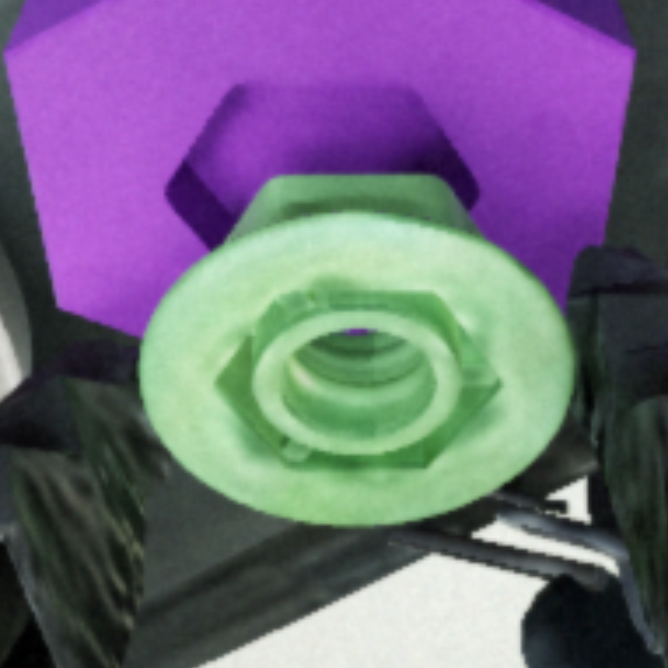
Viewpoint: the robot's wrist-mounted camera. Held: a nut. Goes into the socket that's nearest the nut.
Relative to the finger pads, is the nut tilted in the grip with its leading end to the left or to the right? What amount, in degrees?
0°

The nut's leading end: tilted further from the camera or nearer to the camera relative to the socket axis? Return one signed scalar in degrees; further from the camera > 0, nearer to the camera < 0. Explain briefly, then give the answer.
If it were straight, the nut would be seen about 46° from end-on
It's seen about 43° from end-on
Its tail end leans 46 - 43 = 3° nearer to the camera, so its leading end points further from the camera
Final answer: 3
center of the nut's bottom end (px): (355, 279)
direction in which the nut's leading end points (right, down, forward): [-0.01, -0.53, 0.85]
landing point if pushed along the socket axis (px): (354, 200)
